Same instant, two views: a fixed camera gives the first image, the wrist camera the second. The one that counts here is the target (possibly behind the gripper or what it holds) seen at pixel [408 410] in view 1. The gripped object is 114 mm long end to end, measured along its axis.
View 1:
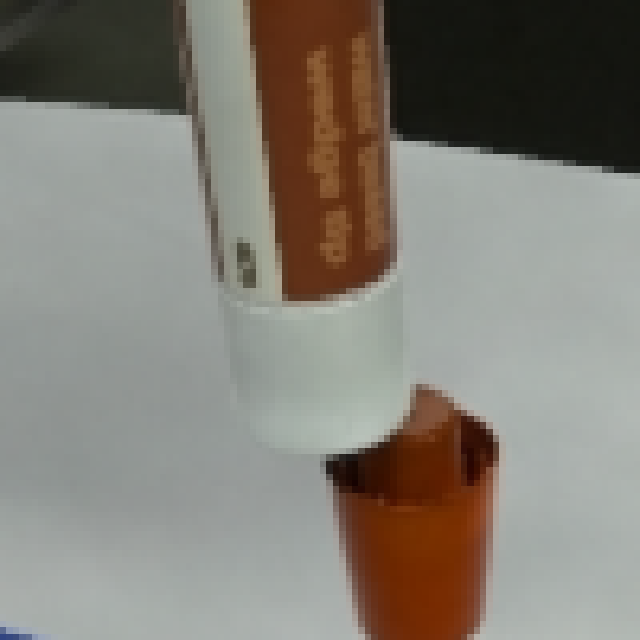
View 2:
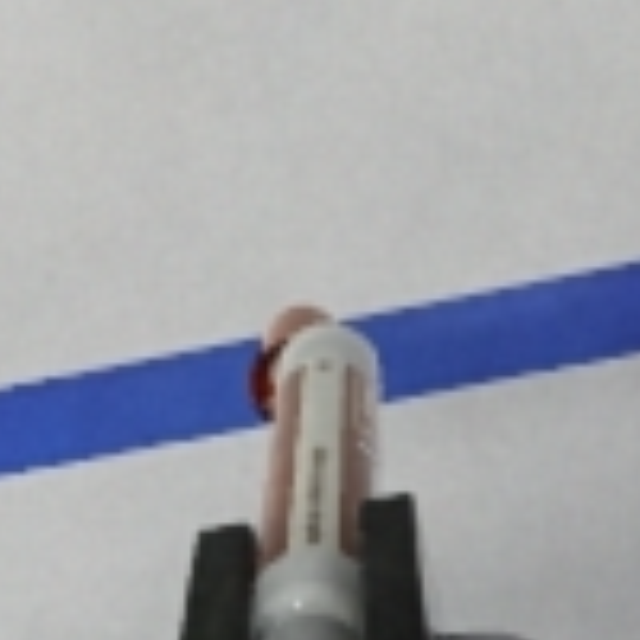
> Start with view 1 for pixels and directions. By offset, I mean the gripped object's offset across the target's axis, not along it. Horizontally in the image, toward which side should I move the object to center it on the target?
The right.
